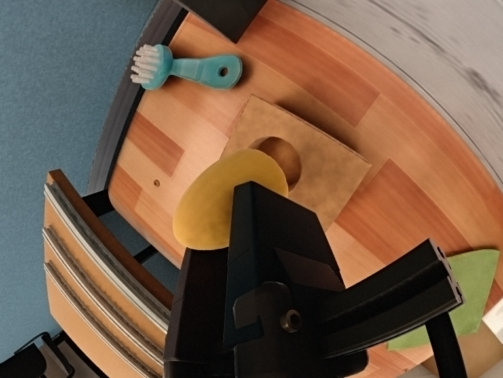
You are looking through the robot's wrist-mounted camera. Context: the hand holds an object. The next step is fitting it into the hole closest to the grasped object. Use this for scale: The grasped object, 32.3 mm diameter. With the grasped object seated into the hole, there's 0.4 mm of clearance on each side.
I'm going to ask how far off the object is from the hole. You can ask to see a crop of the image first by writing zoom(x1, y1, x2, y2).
zoom(160, 60, 370, 270)
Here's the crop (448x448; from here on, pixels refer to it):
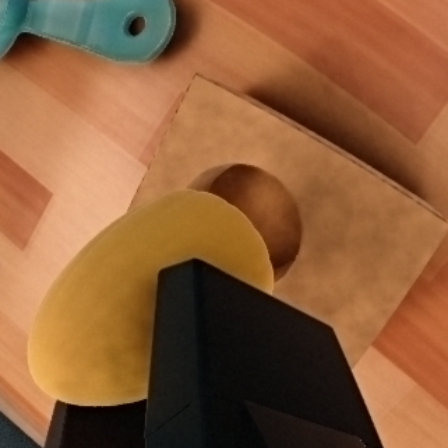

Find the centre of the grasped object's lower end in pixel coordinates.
(195,272)

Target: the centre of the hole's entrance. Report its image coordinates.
(235,229)

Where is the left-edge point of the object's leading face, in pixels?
(126,261)

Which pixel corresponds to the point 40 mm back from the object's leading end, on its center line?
(54,365)

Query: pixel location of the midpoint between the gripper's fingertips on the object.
(173,342)

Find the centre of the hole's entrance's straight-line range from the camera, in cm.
12.9 cm

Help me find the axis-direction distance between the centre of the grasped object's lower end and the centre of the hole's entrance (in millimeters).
32.3 mm

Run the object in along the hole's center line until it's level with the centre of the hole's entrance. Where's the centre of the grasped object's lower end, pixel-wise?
(235,242)

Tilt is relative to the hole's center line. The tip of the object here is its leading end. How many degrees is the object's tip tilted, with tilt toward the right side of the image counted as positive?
10°

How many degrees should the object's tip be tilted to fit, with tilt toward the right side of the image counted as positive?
-10°

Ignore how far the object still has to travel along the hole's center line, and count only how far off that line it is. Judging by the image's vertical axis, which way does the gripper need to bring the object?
Up

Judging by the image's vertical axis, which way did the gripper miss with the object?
Down

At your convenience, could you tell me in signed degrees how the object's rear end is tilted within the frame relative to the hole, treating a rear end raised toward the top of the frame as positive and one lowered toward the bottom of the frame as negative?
-6°

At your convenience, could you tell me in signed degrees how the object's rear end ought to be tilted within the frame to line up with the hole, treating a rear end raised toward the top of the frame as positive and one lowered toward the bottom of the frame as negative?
+6°
